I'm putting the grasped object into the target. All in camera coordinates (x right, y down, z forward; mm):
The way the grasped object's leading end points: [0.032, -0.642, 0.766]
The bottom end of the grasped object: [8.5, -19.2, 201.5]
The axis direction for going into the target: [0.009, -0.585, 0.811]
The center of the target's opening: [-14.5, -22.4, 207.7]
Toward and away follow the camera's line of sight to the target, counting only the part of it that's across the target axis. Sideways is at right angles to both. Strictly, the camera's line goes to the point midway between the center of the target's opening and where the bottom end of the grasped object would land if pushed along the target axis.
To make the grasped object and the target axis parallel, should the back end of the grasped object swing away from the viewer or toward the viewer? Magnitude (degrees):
toward, 4 degrees
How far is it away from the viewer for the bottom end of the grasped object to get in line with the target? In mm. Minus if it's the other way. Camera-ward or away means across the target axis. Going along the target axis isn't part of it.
2.0
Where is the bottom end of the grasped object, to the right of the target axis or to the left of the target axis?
right
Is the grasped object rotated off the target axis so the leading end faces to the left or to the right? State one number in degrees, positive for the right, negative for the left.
1
